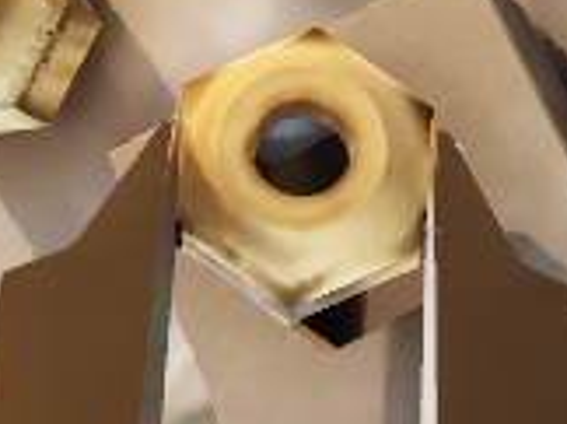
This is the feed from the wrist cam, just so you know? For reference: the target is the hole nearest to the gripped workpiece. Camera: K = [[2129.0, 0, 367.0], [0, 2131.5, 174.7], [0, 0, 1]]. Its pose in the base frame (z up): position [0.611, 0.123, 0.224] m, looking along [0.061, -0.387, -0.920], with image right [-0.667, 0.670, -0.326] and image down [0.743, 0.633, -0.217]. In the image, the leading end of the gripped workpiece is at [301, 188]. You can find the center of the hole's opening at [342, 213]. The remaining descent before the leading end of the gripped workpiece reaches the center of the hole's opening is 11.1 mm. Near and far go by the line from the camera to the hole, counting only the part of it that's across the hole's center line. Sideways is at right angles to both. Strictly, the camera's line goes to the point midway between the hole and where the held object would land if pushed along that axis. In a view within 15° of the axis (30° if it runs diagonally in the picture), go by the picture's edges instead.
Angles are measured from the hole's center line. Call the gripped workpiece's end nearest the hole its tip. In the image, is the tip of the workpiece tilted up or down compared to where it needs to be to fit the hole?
down

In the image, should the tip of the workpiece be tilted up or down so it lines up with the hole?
up

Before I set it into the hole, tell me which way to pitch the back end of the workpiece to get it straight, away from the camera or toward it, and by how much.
Away from the camera by 18.4°

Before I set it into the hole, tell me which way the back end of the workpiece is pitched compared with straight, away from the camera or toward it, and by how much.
Toward the camera by 18.4°

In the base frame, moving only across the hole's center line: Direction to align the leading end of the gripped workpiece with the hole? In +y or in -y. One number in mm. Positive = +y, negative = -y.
+0.5

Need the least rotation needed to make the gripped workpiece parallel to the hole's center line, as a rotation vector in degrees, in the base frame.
[16, 14, 0]

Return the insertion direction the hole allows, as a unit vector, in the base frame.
[0.00, 0.00, -1.00]
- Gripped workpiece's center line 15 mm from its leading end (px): [301, 155]
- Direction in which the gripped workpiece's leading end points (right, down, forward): [-0.03, 0.21, 0.98]
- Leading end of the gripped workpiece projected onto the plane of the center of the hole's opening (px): [339, 210]
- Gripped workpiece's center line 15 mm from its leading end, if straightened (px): [244, 154]
